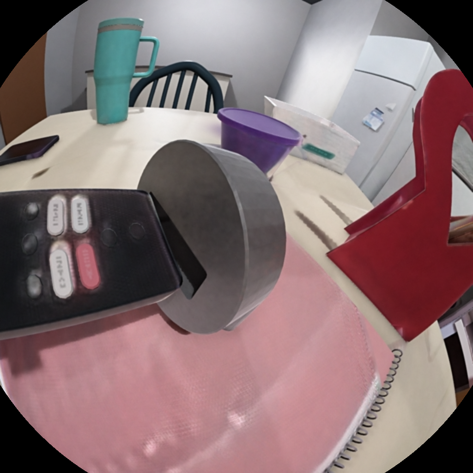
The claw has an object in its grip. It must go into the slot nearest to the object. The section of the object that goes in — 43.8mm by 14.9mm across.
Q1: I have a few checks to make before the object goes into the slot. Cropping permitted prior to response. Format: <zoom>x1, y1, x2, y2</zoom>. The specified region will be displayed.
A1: <zoom>0, 100, 290, 390</zoom>
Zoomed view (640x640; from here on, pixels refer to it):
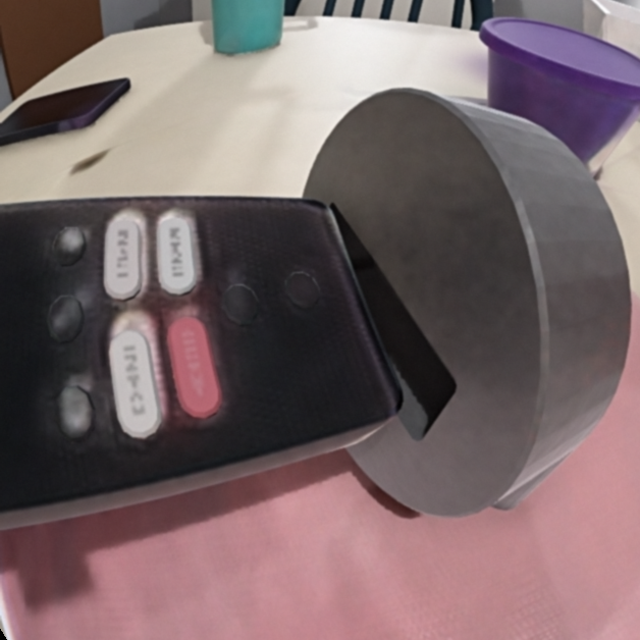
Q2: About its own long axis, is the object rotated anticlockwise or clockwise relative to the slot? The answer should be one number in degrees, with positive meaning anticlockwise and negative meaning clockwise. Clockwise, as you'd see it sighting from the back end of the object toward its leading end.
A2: -13
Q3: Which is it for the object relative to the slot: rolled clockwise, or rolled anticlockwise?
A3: Clockwise
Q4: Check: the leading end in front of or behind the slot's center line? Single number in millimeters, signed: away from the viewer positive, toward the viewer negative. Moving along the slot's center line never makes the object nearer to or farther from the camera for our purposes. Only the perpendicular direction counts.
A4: 0.1
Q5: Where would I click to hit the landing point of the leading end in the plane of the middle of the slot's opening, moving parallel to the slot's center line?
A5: [366, 309]
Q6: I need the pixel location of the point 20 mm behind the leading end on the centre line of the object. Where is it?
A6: [242, 325]
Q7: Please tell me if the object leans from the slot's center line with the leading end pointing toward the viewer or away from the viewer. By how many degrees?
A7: 1° away
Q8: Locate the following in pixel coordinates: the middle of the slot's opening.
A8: [367, 312]
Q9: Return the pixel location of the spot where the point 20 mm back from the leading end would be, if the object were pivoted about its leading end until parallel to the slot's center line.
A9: [242, 330]
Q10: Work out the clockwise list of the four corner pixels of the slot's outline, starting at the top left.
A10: [332, 195], [461, 382], [419, 449], [312, 269]
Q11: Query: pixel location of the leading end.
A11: [350, 312]
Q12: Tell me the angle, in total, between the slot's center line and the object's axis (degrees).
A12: 2
